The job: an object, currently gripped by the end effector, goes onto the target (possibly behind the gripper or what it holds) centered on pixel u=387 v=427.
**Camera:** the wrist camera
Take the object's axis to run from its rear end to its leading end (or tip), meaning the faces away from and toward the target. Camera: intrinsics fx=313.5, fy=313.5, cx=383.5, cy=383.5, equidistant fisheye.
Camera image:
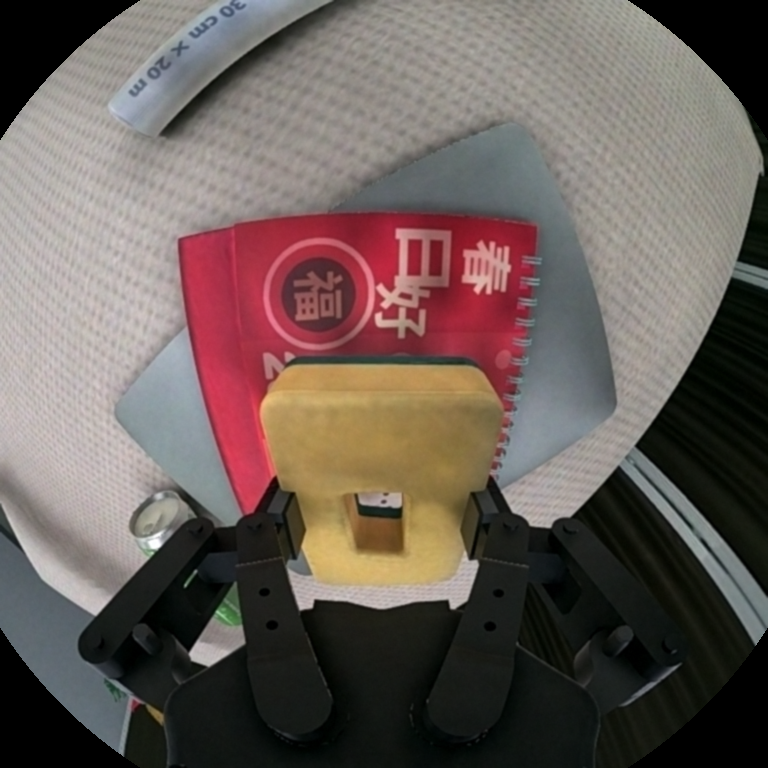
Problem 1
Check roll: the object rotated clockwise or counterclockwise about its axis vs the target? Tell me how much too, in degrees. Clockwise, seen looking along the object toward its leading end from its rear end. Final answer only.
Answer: 0.6 deg counterclockwise
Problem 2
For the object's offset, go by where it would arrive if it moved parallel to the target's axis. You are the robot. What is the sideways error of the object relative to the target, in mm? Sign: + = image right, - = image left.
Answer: -6.2 mm
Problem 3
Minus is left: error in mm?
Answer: -6.2 mm
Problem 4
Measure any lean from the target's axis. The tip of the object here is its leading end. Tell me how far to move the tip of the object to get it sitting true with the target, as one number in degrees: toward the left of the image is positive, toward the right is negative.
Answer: 5.9°
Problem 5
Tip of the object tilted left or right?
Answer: Right
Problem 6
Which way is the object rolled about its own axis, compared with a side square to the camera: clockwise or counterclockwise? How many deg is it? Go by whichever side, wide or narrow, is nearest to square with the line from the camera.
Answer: 0.3 deg counterclockwise
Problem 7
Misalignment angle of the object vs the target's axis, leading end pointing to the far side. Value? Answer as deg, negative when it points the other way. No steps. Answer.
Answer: -1.8
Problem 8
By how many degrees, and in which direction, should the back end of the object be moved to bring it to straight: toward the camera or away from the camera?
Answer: 1.8°, toward the camera
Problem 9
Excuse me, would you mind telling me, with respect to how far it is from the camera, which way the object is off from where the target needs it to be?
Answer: Too far from the camera
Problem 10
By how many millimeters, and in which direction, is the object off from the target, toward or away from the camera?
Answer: 1.3 mm away from the camera
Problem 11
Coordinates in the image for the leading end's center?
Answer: (382, 475)
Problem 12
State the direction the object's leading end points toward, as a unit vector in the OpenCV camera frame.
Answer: [0.00, -0.46, 0.89]
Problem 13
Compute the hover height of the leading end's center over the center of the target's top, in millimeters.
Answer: 34.4
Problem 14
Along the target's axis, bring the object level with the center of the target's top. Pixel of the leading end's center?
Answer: (376, 431)
